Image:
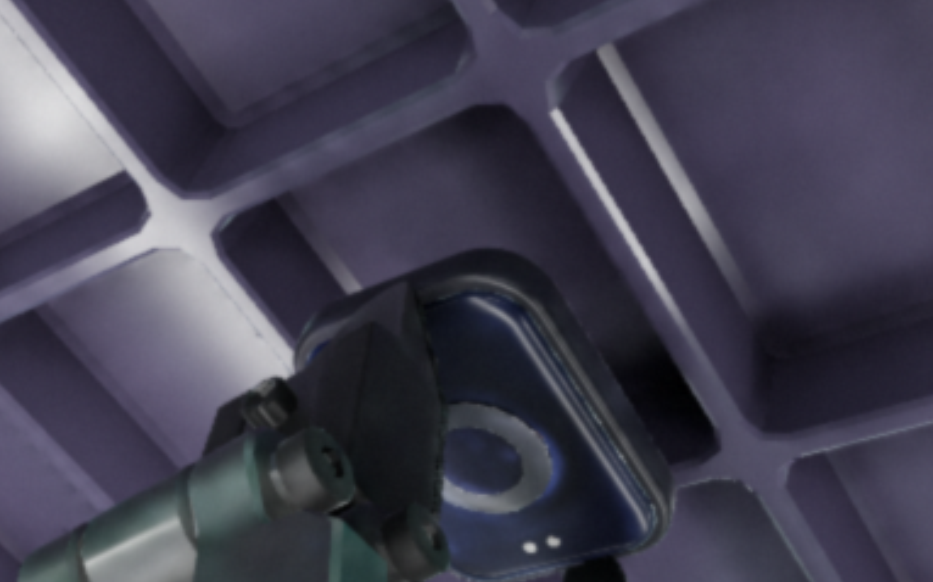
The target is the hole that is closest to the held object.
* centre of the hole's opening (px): (468, 343)
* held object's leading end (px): (495, 411)
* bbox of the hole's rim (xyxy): [198, 88, 732, 531]
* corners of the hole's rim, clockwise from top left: (198, 230), (506, 88), (732, 454), (440, 531)
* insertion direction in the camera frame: [0.23, -0.65, 0.73]
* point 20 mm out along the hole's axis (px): (431, 430)
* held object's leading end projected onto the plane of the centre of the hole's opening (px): (522, 337)
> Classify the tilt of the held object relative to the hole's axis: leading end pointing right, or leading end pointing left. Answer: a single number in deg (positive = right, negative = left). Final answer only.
-1
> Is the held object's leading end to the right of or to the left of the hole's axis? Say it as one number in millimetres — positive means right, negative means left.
7.3
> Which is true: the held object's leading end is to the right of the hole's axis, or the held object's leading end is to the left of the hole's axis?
right
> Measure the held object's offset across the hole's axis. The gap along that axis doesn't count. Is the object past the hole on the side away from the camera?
No
